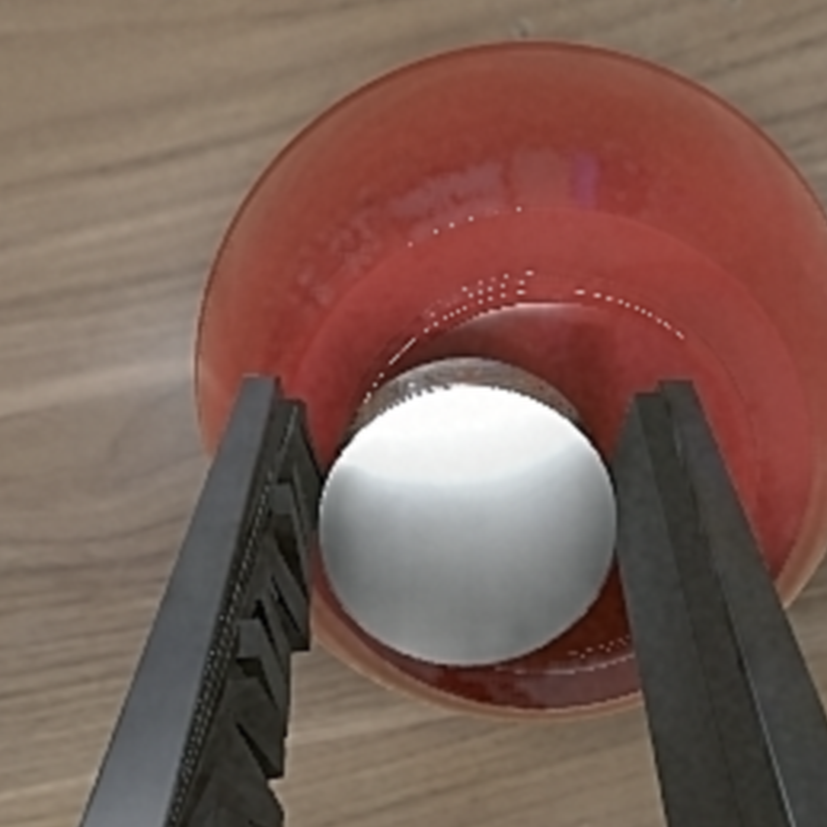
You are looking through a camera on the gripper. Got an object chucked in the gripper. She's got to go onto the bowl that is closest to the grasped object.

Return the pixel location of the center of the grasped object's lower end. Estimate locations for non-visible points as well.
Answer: [466, 490]

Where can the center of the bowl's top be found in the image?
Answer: [545, 484]

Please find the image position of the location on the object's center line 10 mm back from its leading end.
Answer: [468, 522]

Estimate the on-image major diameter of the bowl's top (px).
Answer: 376 px

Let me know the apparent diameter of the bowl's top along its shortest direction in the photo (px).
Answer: 352 px

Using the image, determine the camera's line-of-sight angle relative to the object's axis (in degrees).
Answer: 23°

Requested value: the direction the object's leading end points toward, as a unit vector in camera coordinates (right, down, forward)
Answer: [-0.05, -0.20, 0.98]

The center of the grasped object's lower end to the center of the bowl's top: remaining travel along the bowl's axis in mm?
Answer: 11.4 mm

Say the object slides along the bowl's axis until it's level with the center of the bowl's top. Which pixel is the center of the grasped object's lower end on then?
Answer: [468, 462]

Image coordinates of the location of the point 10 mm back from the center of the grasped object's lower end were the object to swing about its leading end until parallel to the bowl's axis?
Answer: [464, 522]

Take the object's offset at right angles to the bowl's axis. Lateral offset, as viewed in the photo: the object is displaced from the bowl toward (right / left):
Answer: Left

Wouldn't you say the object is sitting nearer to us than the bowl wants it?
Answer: Yes

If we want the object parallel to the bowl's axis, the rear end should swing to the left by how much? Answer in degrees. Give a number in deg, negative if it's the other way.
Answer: 4

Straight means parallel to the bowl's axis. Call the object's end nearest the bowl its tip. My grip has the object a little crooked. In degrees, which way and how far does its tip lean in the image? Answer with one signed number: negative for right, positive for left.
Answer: 4°

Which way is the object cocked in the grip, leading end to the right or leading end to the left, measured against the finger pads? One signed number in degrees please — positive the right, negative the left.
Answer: 0
